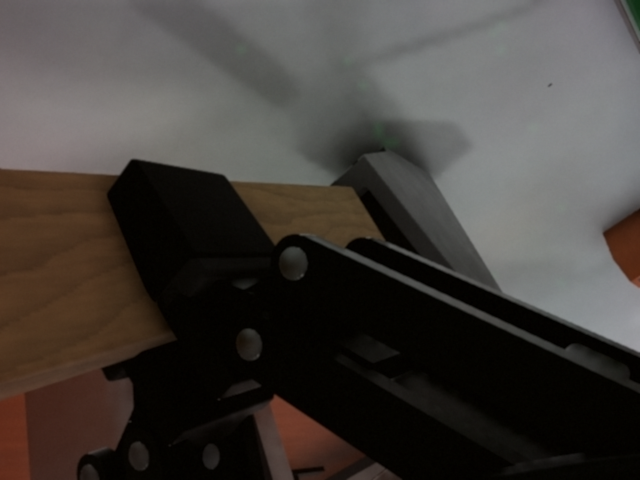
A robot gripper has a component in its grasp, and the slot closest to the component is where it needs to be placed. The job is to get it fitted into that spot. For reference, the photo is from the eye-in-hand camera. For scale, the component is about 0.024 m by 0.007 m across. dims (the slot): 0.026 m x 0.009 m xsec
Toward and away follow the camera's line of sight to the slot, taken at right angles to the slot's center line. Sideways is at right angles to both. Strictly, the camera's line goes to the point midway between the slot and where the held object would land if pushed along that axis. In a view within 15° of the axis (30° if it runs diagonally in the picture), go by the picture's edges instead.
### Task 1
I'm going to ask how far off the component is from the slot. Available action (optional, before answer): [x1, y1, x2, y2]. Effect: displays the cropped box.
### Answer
[240, 80, 470, 310]
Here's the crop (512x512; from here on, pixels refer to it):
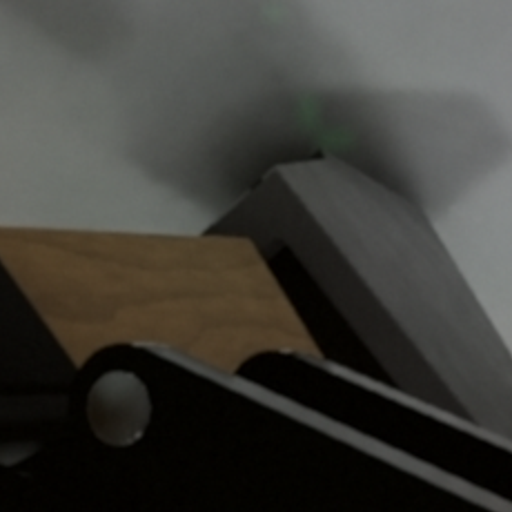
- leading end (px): (278, 337)
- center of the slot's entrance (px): (316, 336)
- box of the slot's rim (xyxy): [228, 234, 408, 439]
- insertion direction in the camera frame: [0.41, -0.18, 0.89]
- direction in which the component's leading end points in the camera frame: [0.46, -0.06, 0.89]
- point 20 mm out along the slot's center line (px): (259, 366)
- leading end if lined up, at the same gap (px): (283, 354)
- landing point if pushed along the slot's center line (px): (311, 320)
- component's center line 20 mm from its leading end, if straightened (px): (212, 369)
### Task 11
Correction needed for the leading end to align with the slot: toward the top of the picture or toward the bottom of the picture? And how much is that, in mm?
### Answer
down, 2.1 mm
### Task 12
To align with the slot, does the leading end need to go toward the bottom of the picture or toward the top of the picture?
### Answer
down
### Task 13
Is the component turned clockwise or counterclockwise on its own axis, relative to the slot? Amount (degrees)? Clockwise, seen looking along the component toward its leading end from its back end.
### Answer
clockwise, 4 degrees
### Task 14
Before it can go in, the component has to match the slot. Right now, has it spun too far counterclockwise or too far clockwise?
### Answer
clockwise
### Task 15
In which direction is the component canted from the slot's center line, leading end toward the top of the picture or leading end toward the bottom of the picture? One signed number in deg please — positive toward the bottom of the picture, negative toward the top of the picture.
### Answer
7
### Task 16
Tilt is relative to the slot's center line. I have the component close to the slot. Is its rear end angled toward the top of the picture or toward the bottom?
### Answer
Top
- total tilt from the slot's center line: 7 degrees
